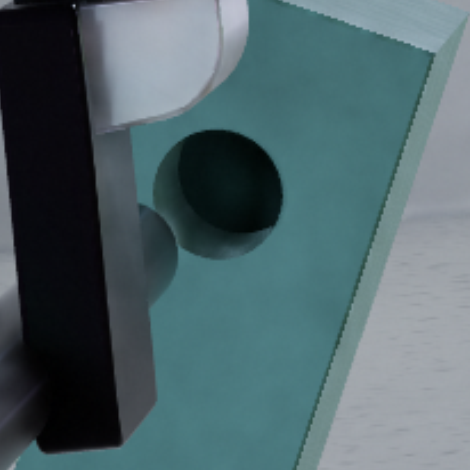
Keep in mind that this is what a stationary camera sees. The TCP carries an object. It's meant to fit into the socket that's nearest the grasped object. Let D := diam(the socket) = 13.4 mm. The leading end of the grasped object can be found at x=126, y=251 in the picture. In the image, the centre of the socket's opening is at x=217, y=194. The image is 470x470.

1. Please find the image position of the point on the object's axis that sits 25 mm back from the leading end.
x=83, y=295
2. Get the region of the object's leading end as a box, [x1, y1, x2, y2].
[74, 198, 179, 304]
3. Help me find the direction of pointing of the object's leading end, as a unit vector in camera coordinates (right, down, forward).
[0.12, -0.13, 0.98]
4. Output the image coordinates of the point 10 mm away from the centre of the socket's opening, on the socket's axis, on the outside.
x=202, y=210
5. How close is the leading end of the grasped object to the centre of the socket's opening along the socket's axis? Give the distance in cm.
Can't tell exactly when looking along the axis: roughly 0 to 4.2 cm. A look from the side would help.
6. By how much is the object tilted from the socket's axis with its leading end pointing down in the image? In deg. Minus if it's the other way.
0
